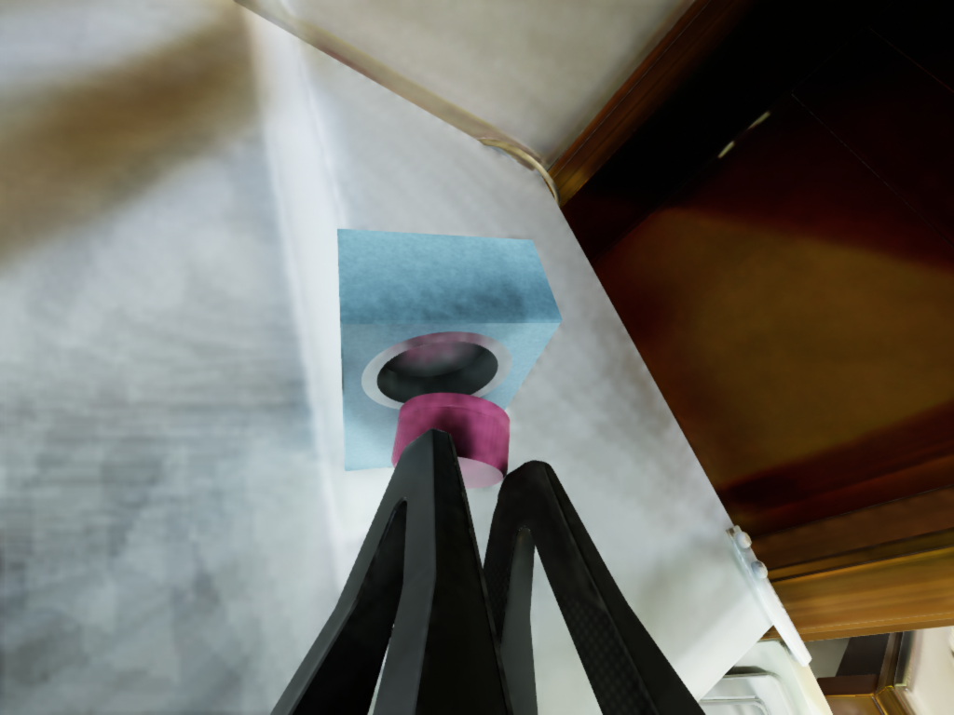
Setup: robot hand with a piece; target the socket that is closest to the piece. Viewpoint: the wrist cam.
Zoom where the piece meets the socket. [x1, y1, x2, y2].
[310, 300, 590, 580]
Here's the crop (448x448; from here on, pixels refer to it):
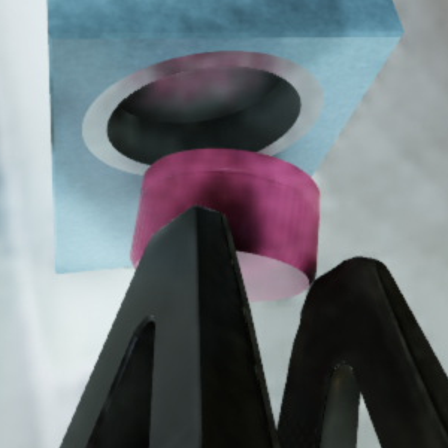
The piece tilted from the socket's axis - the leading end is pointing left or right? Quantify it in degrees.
Right, 15°
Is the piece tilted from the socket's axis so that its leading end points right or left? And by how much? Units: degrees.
Right, 15°
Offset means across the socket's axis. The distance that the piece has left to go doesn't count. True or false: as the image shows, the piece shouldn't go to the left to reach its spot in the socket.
False
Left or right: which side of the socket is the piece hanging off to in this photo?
right
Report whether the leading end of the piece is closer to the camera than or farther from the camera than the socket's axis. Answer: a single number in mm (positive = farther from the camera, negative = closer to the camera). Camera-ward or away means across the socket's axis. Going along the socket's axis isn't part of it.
14
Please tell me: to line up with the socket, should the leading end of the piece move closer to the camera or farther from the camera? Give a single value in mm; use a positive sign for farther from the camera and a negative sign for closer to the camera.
-14
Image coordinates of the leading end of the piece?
(231, 187)
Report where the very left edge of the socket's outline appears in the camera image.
(109, 140)
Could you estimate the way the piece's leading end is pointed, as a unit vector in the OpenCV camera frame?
[0.07, -0.85, 0.53]
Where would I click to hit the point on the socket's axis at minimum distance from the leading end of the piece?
(211, 155)
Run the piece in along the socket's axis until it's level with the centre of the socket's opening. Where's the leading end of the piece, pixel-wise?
(226, 157)
